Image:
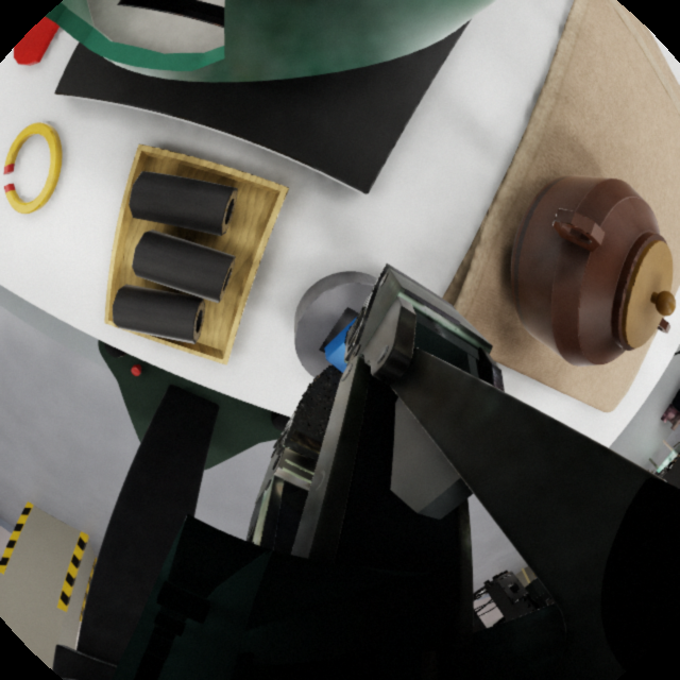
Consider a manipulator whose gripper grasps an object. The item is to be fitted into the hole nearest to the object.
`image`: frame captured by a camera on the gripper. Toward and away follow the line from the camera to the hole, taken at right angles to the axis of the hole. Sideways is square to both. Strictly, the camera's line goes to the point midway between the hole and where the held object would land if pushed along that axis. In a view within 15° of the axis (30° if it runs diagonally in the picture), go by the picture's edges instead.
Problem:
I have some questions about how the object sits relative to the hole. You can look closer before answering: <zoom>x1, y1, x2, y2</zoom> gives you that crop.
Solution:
<zoom>280, 230, 430, 380</zoom>
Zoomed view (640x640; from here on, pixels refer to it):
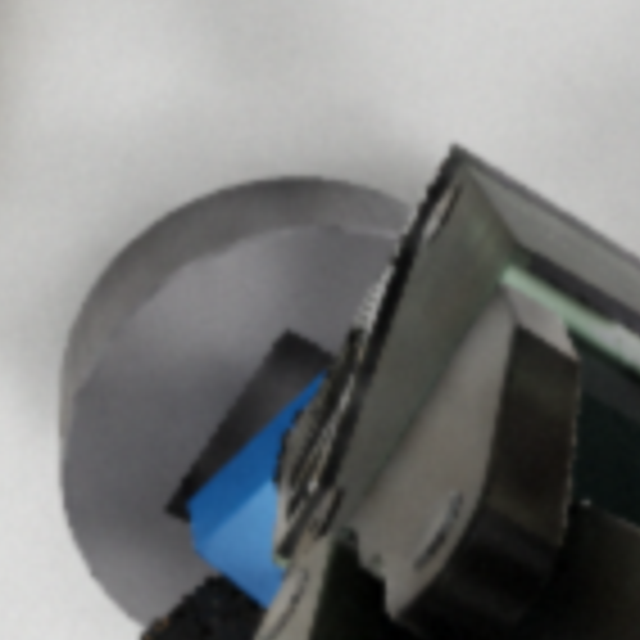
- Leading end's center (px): (331, 494)
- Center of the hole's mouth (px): (317, 470)
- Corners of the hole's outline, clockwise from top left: (285, 328), (469, 431), (344, 596), (162, 510)
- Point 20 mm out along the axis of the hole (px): (352, 557)
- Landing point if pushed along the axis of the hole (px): (324, 479)
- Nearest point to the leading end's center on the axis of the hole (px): (323, 485)

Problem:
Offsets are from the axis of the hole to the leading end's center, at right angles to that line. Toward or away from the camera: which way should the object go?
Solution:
Toward the camera

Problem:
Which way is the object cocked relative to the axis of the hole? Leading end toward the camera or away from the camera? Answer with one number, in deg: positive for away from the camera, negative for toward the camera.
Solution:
3

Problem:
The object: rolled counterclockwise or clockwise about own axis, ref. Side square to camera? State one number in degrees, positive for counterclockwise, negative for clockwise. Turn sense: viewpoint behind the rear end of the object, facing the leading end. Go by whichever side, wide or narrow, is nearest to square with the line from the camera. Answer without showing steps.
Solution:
27

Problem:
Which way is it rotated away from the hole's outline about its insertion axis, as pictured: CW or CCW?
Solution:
CW
